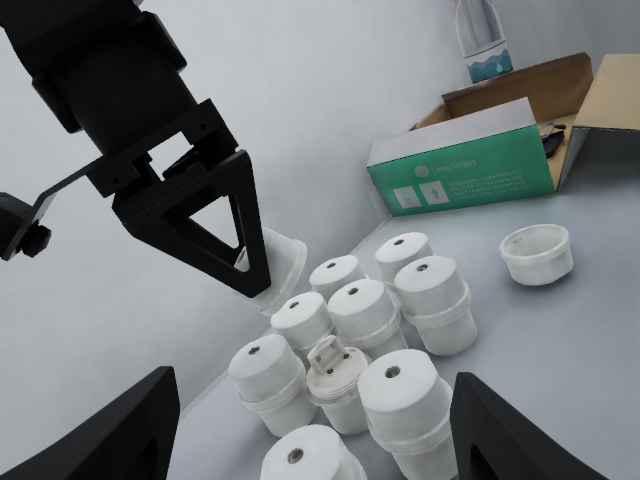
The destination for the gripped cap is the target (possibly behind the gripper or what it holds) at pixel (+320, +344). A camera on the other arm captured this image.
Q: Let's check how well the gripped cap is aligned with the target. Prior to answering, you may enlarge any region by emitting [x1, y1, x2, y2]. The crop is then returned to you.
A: [220, 210, 430, 420]
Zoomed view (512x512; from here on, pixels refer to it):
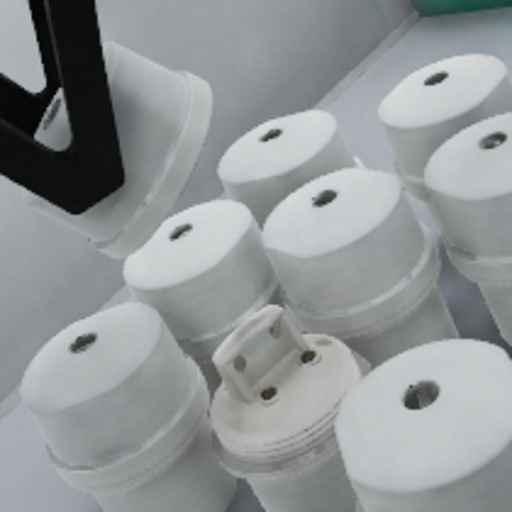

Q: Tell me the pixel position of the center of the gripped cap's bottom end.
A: [158, 168]

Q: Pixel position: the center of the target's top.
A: [245, 328]

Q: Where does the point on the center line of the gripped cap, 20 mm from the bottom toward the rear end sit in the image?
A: [91, 133]

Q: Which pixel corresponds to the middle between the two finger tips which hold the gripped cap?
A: [84, 166]

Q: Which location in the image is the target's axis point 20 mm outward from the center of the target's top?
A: [213, 269]

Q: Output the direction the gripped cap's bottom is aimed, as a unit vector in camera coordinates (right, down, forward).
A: [0.82, 0.46, 0.33]

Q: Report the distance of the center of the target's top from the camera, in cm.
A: 31.7 cm

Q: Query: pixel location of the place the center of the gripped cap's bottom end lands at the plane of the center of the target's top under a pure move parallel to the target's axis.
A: [242, 324]

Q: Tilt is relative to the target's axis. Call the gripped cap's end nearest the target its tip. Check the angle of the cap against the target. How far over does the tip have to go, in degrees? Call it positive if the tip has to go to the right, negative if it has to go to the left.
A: -32.7°

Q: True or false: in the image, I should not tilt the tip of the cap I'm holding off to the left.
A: False

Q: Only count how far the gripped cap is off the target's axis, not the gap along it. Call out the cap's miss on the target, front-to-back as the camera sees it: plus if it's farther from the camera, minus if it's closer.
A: +2.1 mm

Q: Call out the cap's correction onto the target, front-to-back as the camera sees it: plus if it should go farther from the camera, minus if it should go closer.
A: -2.1 mm
